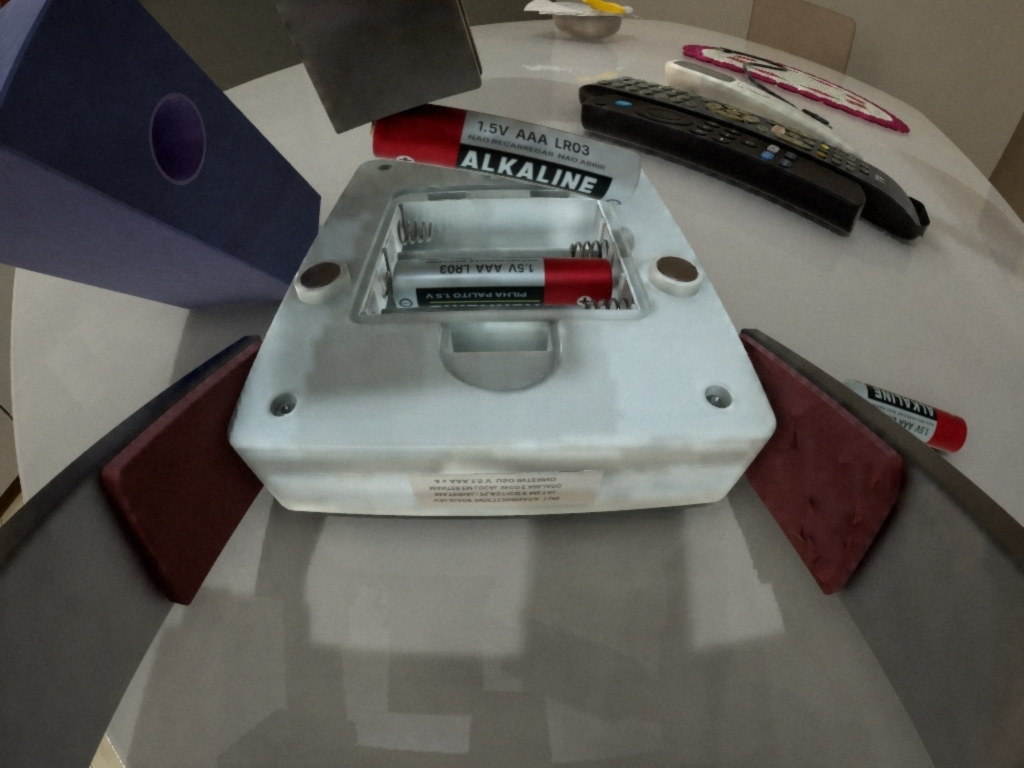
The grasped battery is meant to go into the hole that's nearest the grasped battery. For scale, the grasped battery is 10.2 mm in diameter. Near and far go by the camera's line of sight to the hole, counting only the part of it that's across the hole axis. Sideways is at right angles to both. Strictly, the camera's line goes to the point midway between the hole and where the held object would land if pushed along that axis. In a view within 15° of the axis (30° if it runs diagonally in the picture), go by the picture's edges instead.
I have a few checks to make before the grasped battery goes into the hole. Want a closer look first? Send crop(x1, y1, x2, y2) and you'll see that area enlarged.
crop(110, 0, 710, 600)
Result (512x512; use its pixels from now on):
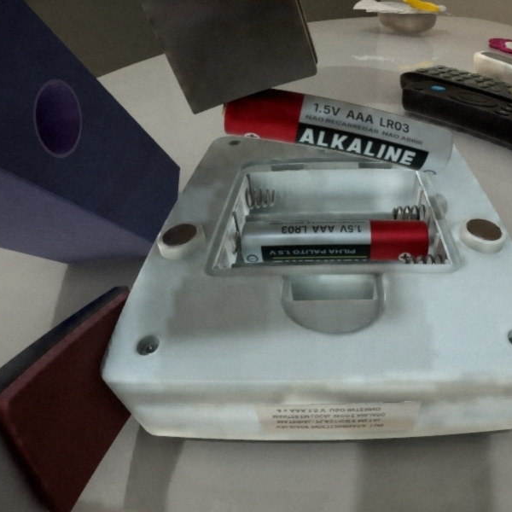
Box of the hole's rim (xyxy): [35, 82, 79, 154]
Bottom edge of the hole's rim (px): [65, 153]
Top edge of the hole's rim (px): [54, 82]
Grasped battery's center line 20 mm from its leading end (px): [327, 124]
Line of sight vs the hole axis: 53°
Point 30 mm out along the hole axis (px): [196, 85]
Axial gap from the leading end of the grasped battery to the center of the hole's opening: 33 mm
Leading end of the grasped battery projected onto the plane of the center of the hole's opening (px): [80, 135]

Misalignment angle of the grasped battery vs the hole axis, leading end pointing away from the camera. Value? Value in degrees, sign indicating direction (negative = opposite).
-4

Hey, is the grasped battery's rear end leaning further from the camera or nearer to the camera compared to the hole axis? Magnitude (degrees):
4° further

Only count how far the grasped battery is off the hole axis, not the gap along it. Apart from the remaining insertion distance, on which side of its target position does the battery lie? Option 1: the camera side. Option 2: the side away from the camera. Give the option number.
2

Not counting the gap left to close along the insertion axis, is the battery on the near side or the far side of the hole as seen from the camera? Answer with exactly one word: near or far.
far

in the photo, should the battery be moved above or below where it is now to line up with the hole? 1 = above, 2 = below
1

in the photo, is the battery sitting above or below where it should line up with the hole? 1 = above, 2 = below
2

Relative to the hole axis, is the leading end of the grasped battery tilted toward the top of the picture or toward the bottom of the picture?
Up
